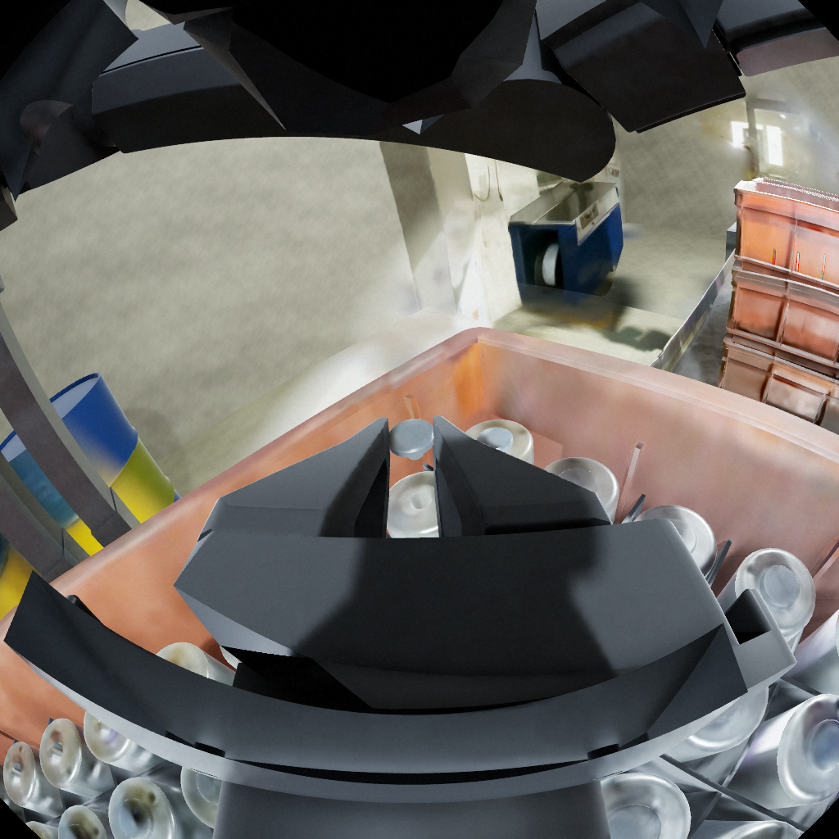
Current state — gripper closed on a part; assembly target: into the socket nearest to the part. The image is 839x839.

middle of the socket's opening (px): (420, 499)
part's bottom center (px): (415, 454)
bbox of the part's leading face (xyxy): [407, 448, 423, 460]
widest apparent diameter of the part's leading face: 16 px
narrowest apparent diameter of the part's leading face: 11 px
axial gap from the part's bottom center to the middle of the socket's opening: 25.6 mm
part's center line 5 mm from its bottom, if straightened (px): (412, 443)
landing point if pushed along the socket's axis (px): (430, 504)
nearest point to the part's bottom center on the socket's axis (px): (404, 450)

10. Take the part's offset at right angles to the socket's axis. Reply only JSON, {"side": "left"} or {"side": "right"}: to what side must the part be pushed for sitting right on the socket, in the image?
{"side": "left"}

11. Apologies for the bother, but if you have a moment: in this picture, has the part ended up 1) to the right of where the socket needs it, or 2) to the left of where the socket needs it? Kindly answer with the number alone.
1

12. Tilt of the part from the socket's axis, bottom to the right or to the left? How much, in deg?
1° left

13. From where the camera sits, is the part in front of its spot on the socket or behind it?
in front

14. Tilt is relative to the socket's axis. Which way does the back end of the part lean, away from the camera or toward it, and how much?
Toward the camera, 6 degrees.

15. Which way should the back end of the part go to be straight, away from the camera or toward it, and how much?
Away from the camera, 6 degrees.
